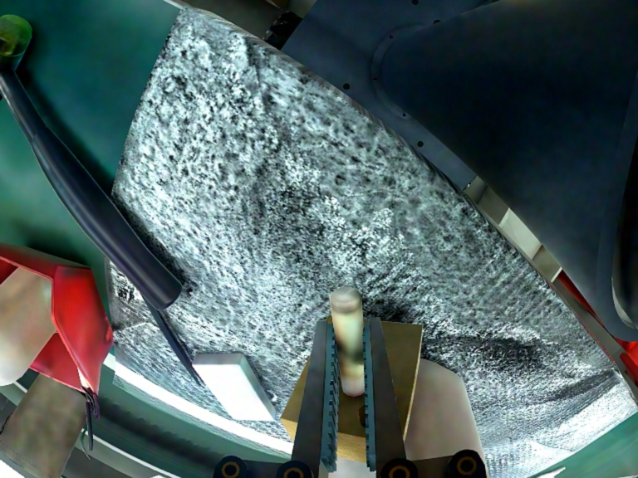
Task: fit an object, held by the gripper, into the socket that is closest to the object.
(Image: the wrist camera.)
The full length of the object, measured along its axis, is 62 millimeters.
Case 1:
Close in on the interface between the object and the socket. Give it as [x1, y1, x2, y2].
[310, 310, 440, 440]
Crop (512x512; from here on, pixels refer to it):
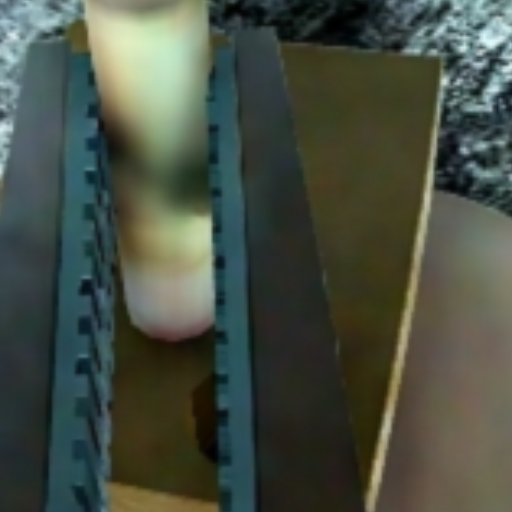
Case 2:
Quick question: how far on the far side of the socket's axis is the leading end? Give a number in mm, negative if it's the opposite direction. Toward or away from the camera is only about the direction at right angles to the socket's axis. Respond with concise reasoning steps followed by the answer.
Leading end at [175, 307], socket at [243, 414]
Gap along the axis ≈ 0.4 mm
Pushed straight in, it lands at [176, 309]
Its miss has a component of 113.4 px further from the camera
Scale that way ≈ 6.58 px/mm
Offset = 113.4 / 6.58 = 17.2 mm
=> +17.2
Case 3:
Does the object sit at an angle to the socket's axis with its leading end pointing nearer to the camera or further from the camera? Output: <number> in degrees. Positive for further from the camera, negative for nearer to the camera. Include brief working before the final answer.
Leading end at [175, 307]
50 mm back along its center line: [147, 25]
If it were straight, that would be at [138, 48]
The difference has a component of 22.6 px further from the camera
At about 6.75 px/mm, that's 22.6 / 6.75 = 3.3 mm
Its rear end leans asin(3.3 / 50) = 4° that way, so its leading end points nearer to the camera
=> -4
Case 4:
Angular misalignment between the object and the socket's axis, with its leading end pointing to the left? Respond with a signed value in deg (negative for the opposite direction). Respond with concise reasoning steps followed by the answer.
Leading end at [175, 307]
50 mm back along its center line: [147, 25]
If it were straight, that would be at [138, 48]
The difference has a component of 10.7 px to the right
At about 9.58 px/mm, that's 10.7 / 9.58 = 1.1 mm
Its rear end leans asin(1.1 / 50) = 1° that way, so its leading end points to the left
=> +1
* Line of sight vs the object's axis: 37°
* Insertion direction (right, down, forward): [0.15, 0.85, 0.50]
